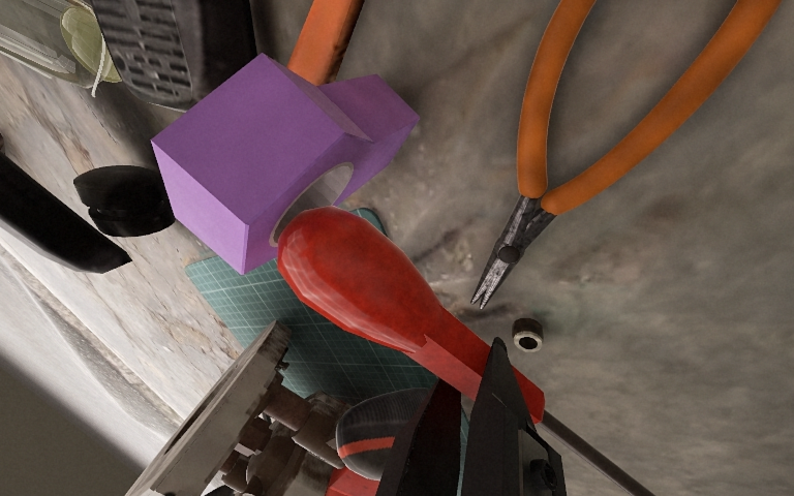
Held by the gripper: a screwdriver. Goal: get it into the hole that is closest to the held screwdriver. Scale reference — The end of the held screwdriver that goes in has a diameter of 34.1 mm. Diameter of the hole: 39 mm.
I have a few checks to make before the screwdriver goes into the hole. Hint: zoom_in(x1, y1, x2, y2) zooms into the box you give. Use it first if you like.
zoom_in(140, 66, 570, 496)
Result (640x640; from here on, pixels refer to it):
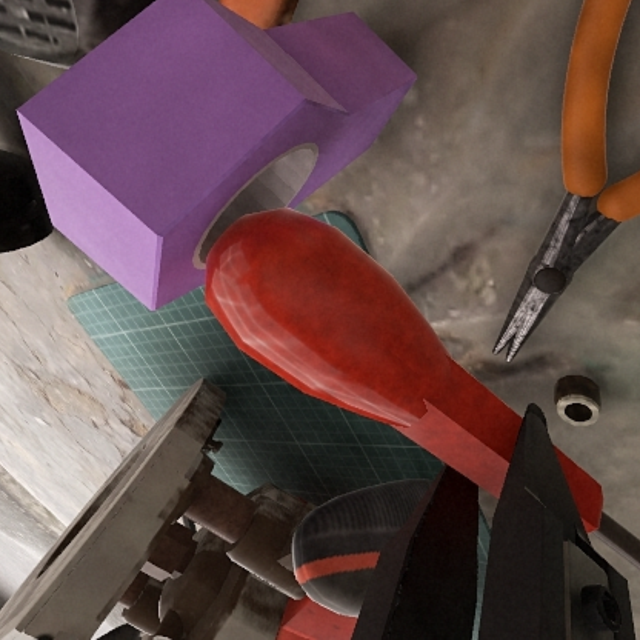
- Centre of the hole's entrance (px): [260, 207]
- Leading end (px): [227, 238]
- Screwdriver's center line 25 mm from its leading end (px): [315, 306]
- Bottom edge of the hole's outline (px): [203, 263]
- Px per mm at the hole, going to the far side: 1.0
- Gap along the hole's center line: 2 mm
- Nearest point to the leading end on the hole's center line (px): [267, 214]
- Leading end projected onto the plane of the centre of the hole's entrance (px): [220, 231]
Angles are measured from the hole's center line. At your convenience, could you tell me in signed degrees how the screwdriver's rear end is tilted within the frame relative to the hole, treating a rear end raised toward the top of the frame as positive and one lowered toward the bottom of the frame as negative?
+5°
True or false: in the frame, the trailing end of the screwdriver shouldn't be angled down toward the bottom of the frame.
False
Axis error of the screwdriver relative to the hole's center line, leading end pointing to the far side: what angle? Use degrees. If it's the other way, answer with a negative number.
-3
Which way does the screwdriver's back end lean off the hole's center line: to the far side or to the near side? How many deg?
3 degrees to the far side
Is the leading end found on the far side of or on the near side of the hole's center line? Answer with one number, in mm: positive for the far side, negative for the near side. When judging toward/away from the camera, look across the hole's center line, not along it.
-10
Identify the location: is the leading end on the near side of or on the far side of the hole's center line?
Near side
